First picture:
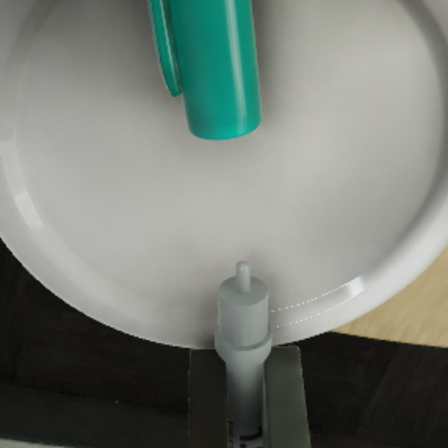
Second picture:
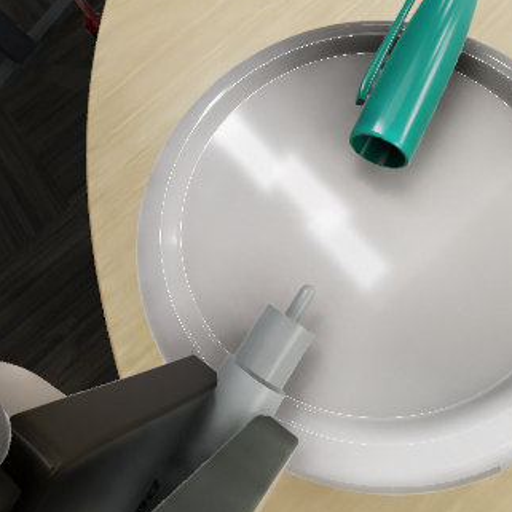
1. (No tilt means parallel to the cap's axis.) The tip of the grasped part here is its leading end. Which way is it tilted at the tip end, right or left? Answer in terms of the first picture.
right

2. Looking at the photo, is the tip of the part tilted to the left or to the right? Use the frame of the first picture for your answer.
To the right.

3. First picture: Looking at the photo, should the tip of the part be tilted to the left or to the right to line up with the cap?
To the left.
